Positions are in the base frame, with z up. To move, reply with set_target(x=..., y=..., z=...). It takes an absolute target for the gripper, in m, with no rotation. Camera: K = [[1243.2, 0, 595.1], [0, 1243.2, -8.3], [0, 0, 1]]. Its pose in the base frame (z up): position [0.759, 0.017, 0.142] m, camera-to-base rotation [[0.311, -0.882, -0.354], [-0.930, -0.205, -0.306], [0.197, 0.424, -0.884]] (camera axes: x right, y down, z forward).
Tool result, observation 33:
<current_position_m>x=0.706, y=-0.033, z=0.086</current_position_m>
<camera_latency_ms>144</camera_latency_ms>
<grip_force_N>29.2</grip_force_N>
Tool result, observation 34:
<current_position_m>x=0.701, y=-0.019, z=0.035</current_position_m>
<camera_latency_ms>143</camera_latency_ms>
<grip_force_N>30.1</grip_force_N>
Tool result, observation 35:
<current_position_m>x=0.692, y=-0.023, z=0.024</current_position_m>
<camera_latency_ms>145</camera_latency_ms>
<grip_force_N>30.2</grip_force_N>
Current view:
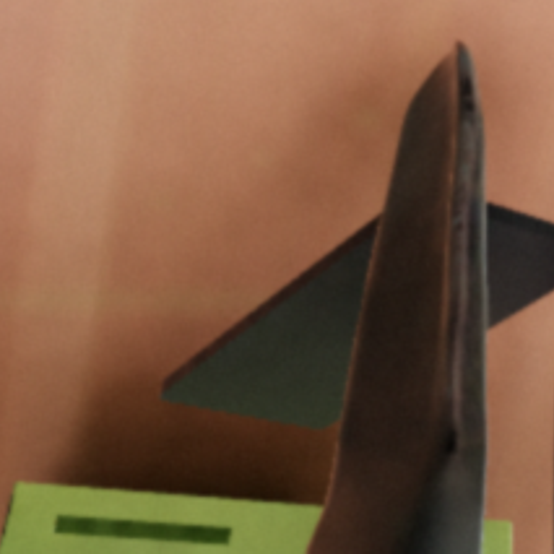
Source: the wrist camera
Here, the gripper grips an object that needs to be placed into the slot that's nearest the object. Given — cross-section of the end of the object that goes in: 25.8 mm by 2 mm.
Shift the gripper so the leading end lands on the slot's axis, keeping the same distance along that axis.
set_target(x=0.689, y=-0.015, z=0.030)

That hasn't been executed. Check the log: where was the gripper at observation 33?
x=0.706, y=-0.033, z=0.086

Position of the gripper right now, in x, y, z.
x=0.692, y=-0.023, z=0.024

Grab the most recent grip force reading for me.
30.2 N
